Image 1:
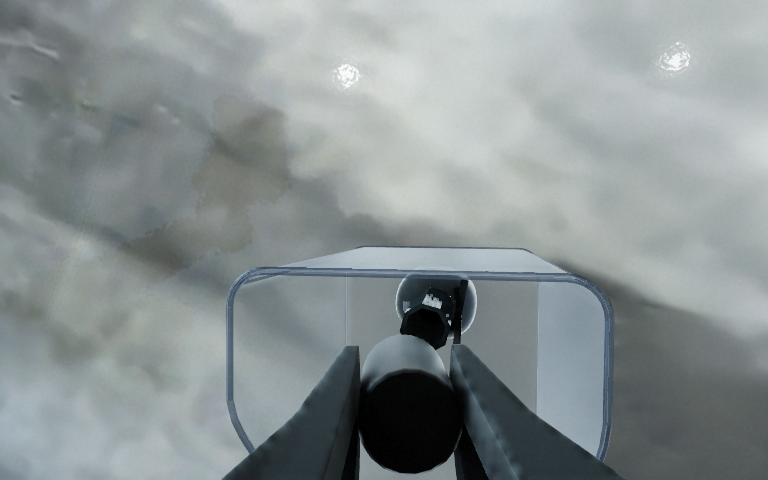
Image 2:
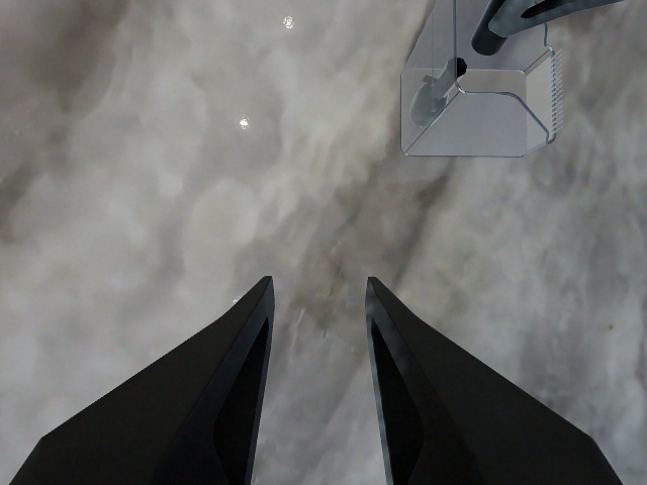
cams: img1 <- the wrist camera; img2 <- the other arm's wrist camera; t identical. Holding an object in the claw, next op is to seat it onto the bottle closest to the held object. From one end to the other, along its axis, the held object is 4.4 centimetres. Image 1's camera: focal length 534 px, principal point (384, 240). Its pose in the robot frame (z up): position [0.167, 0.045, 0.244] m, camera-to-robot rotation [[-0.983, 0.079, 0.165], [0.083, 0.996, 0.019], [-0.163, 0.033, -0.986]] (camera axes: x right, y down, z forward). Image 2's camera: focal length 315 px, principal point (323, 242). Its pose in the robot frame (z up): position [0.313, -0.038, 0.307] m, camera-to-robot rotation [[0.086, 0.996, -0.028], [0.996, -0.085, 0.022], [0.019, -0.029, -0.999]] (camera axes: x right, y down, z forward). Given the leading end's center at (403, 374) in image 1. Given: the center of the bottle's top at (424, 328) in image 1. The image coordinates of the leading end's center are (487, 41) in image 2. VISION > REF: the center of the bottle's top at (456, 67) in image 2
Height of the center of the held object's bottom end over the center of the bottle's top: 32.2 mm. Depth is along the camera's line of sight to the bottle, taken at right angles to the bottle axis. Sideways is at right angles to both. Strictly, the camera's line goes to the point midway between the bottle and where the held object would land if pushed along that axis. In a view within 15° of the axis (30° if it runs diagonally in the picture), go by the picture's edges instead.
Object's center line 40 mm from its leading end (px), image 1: (409, 416)
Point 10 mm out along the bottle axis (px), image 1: (421, 335)
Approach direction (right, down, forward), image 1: [0.16, -0.03, 0.99]
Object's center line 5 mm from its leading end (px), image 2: (490, 35)
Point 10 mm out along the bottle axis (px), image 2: (463, 58)
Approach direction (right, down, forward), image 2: [-0.02, 0.03, 1.00]
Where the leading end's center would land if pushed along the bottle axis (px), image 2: (464, 70)
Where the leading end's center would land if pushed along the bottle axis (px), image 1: (416, 345)

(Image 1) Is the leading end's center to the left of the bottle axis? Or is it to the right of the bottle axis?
Left

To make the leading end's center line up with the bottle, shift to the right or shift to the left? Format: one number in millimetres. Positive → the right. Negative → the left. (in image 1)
2.7

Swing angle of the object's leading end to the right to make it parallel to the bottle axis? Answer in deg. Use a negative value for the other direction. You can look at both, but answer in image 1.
9

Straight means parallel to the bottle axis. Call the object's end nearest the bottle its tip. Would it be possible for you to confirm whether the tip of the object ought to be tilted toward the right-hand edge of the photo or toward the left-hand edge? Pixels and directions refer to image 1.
It ought to be tilted toward the right-hand edge.

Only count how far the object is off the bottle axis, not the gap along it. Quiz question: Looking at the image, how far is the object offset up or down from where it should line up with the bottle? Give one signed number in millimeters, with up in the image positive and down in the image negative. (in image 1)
-5.5 mm

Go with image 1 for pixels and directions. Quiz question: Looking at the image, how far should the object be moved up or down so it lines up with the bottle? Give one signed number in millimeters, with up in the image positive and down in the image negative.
+5.5 mm

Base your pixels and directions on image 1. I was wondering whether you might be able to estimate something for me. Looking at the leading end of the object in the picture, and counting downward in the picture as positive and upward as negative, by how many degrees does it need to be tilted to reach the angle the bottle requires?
-5°

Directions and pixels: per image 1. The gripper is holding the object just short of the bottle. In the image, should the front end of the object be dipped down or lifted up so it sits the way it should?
up
